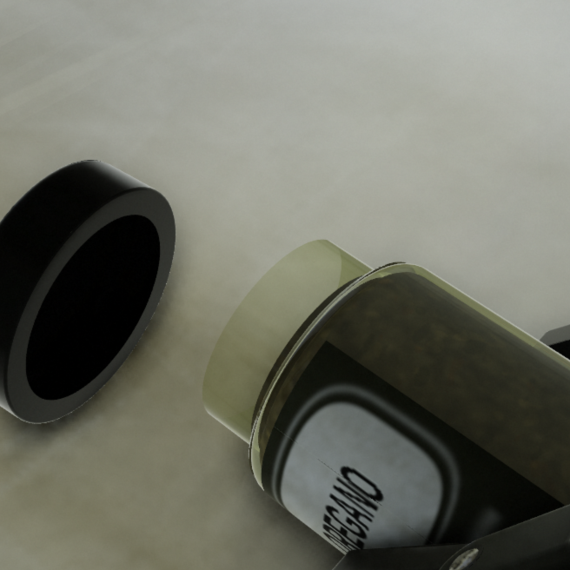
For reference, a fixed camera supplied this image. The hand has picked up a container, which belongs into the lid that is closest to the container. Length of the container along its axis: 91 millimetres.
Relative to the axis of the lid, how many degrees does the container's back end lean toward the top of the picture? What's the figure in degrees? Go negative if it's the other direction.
-5

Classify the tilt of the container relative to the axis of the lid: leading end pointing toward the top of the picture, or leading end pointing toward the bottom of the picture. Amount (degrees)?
Up, 5°

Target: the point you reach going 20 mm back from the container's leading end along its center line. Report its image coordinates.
[369, 398]

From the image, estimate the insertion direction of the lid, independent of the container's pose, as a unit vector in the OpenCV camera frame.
[-0.78, -0.48, 0.41]

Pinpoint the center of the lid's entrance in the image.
[95, 309]

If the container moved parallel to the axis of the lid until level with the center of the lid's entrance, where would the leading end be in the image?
[146, 257]

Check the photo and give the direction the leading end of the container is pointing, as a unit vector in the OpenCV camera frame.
[-0.72, -0.54, 0.44]

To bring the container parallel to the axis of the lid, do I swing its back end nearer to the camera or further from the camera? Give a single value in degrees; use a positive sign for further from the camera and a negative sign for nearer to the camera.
3

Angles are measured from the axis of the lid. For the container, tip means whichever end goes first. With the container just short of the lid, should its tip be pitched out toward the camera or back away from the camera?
Out toward the camera

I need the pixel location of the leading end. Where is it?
[273, 330]

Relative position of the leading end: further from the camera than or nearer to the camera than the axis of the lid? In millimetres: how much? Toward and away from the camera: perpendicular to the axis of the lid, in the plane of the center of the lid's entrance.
Further, 6.8 mm

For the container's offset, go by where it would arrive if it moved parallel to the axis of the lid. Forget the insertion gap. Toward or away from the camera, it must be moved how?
Toward the camera

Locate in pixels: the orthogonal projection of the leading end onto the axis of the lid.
[224, 386]

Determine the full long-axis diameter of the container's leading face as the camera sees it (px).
211 px

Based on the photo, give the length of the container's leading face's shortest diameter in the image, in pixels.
81 px

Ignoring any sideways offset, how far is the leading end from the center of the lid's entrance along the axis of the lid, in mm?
26.7 mm
